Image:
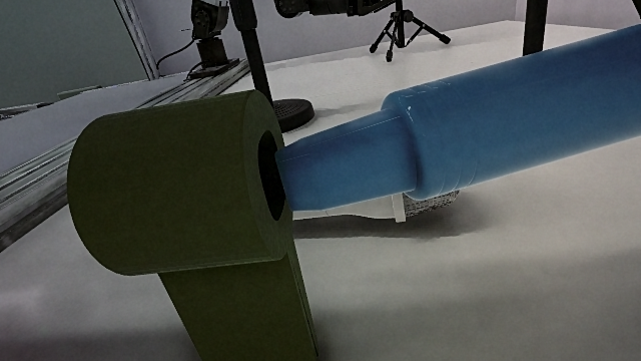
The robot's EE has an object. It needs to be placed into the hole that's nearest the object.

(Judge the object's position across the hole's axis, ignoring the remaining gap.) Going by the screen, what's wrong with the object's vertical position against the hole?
It's low
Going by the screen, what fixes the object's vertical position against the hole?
Bring it higher
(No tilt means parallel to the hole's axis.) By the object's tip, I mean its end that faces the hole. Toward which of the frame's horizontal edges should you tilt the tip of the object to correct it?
Toward the top edge
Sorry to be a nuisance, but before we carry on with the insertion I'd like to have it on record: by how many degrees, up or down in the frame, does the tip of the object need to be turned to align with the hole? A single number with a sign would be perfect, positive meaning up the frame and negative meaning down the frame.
+8°
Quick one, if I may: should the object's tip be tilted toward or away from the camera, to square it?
Away
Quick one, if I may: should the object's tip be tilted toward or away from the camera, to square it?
Away
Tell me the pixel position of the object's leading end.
[282, 182]
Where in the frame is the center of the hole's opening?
[273, 174]
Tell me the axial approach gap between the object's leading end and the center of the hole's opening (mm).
2.1
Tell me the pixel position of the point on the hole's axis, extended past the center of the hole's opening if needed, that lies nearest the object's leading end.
[280, 173]
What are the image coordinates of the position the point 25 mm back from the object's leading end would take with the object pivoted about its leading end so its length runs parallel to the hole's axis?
[370, 170]
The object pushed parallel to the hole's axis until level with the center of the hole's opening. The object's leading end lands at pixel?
[274, 183]
